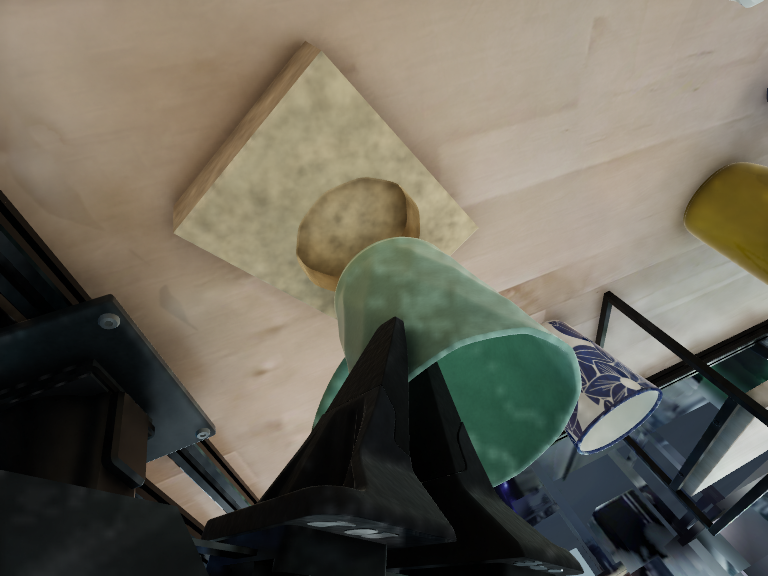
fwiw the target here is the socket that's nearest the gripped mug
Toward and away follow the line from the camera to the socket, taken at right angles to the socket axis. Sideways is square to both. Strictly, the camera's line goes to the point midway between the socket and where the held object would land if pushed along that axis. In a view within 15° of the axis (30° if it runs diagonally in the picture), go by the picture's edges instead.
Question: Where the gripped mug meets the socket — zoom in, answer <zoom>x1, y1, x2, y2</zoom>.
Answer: <zoom>240, 90, 710, 560</zoom>
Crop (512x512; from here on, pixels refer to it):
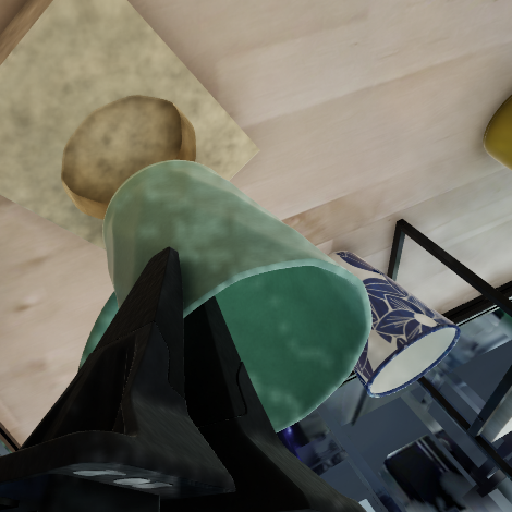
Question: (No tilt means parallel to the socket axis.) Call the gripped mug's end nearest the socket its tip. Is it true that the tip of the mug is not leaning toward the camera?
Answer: Yes
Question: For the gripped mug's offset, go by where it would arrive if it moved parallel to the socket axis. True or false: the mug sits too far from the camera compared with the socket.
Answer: True
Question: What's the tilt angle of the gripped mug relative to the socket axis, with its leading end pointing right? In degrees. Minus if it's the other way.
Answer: 0
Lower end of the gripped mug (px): (167, 220)
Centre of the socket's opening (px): (132, 164)
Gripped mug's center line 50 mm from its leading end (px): (204, 277)
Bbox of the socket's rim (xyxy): [61, 95, 196, 221]
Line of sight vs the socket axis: 36°
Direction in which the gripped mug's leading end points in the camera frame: [-0.29, -0.48, 0.83]
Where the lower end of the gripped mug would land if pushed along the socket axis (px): (153, 199)
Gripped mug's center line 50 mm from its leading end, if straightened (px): (212, 287)
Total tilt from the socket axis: 10°
